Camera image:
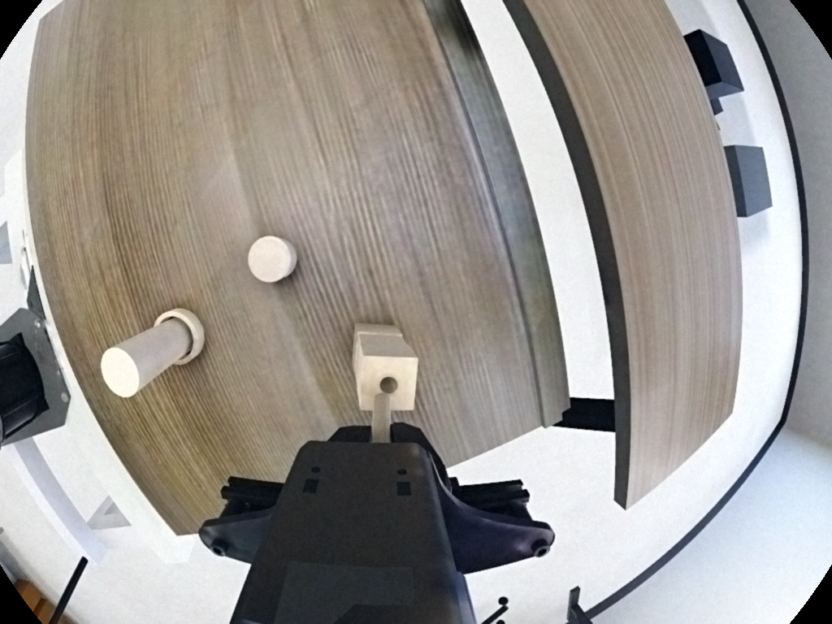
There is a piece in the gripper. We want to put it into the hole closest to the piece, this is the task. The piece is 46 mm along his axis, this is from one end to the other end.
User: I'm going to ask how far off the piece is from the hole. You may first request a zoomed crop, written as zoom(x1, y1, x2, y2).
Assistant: zoom(330, 350, 430, 450)
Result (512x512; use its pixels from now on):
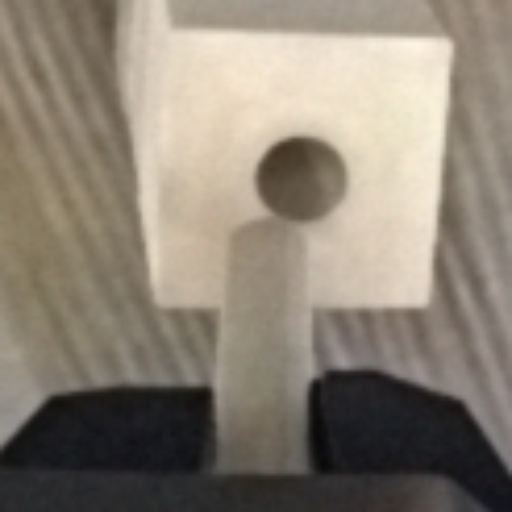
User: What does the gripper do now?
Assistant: Tilt the piece's tail end 9.3° to the right and 2.3° toward the viewer, pivoting on its leading end. Move the piece 6 mm to the right and 5 mm toward the viewer. Then slide it straight in.
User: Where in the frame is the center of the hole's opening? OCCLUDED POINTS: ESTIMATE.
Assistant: [301, 180]
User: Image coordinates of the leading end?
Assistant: [267, 253]
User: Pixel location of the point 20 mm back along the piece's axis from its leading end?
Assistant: [265, 362]
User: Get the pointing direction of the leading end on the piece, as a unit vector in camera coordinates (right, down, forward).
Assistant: [-0.08, -0.26, 0.96]
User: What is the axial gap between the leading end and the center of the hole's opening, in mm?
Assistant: 3
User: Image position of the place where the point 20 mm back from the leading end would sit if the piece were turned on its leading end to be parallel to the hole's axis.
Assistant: [296, 345]
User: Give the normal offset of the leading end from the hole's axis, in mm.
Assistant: 8
